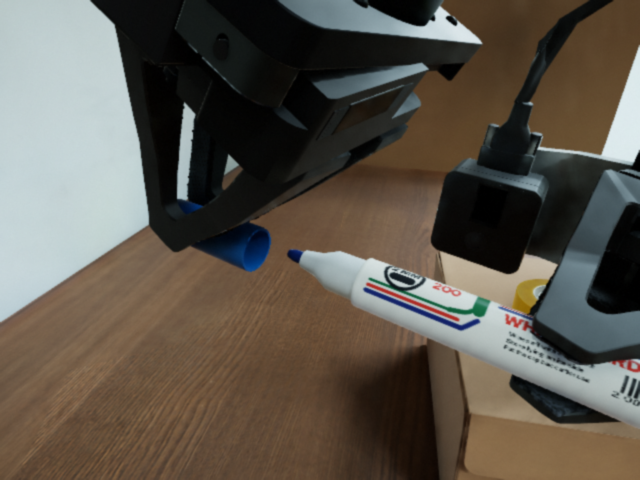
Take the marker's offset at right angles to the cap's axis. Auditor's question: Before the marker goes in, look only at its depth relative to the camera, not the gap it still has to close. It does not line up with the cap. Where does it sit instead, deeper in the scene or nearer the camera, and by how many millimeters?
Deeper in the scene, 4 mm

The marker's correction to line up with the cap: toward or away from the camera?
Toward

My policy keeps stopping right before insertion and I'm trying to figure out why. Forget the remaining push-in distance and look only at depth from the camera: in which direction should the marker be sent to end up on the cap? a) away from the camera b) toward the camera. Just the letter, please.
b

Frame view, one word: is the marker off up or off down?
up

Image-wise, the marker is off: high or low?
High
